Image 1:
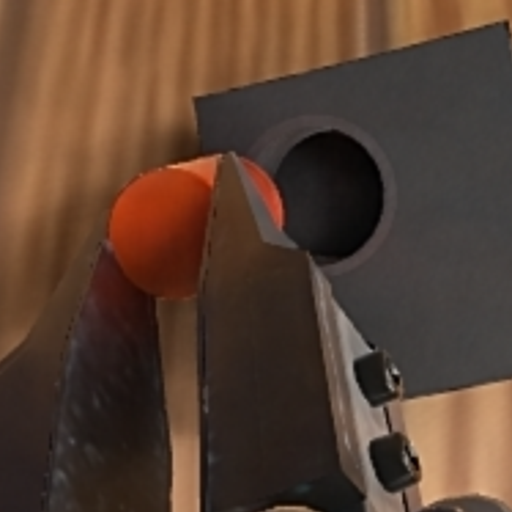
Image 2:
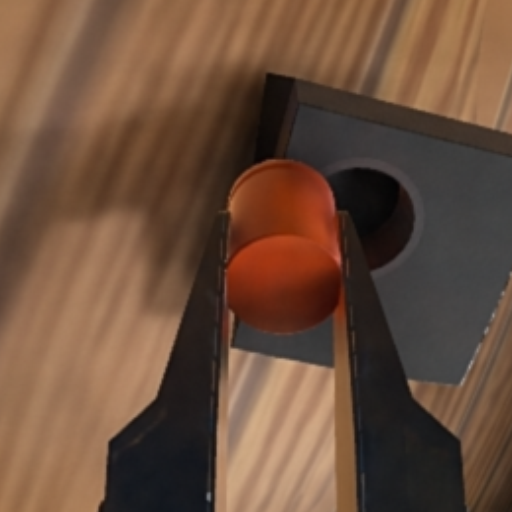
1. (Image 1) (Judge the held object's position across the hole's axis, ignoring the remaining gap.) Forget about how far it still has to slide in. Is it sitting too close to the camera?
No
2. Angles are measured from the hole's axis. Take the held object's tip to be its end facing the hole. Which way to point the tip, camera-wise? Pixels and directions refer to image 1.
Toward the camera.
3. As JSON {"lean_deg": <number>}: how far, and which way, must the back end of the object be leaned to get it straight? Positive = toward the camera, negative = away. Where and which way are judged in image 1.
{"lean_deg": -2}
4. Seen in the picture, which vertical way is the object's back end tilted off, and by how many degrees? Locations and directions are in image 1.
Down, 4°
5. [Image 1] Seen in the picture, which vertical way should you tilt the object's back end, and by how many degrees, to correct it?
Up, 4°
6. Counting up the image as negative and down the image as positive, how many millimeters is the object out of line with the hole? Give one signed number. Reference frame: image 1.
+0.9 mm
